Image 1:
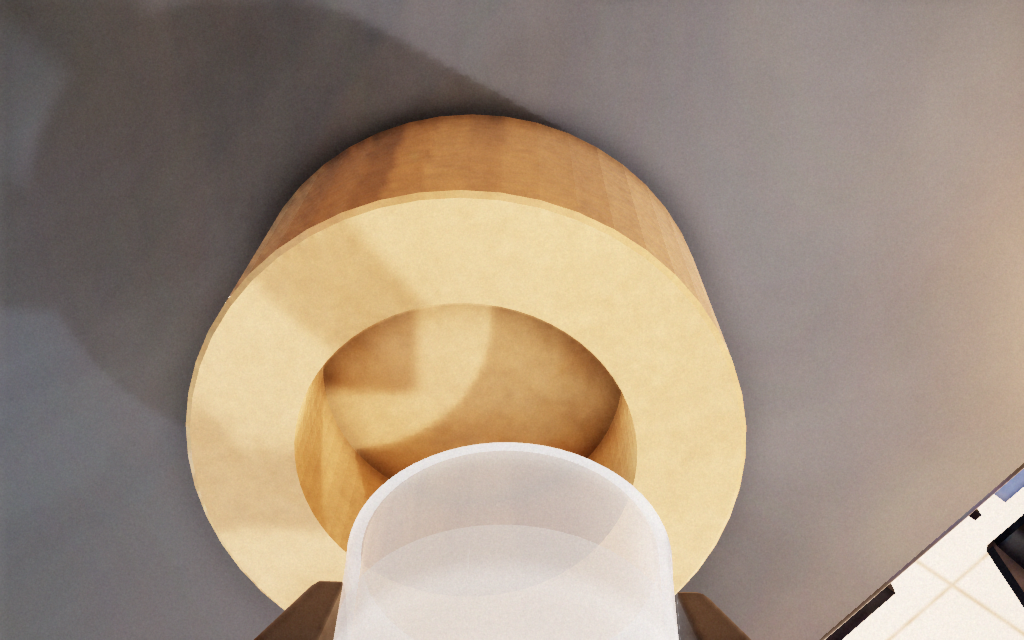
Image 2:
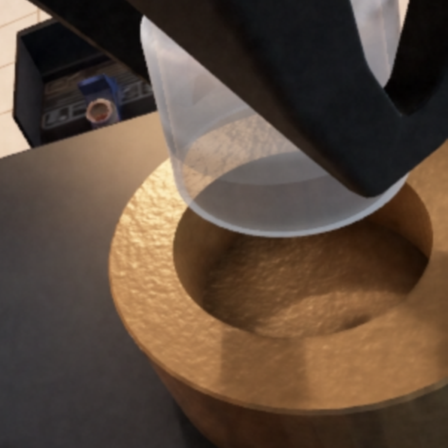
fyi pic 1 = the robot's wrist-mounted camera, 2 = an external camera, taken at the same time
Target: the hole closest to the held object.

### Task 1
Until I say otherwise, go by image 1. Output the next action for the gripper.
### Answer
Swing the held object's rear end 8° toward the camera, pivoting on its leading end. Move the held object 5.5 mm left and 7.1 mm toward the camera. Then guide it straight in.
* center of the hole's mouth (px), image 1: [465, 459]
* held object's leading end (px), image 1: [509, 566]
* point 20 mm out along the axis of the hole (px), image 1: [456, 568]
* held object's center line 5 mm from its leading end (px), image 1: [508, 600]
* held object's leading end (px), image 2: [283, 160]
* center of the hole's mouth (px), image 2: [289, 236]
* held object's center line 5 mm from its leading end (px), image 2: [280, 139]
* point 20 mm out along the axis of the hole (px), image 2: [262, 164]
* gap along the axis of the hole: 10.0 mm
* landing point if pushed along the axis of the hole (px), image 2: [295, 196]
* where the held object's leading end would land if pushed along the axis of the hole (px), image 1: [510, 513]
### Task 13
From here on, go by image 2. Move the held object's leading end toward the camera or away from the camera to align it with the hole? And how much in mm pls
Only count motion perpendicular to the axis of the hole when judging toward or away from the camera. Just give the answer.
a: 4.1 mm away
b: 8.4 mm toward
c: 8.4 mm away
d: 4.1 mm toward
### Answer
b
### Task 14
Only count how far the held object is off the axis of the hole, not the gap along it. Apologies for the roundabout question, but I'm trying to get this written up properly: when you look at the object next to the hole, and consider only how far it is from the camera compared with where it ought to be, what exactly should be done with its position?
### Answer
Move it closer to the camera
